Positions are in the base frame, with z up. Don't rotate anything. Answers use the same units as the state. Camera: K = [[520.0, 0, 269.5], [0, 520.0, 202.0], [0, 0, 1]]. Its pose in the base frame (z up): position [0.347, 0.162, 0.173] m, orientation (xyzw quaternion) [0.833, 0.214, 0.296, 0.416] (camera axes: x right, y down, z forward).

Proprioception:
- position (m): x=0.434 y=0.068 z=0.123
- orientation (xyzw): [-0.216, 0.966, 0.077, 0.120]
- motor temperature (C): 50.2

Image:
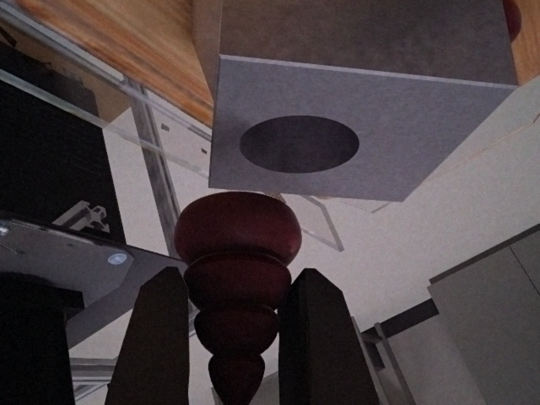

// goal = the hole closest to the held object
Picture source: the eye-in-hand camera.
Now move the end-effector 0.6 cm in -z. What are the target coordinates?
x=0.434 y=0.068 z=0.117
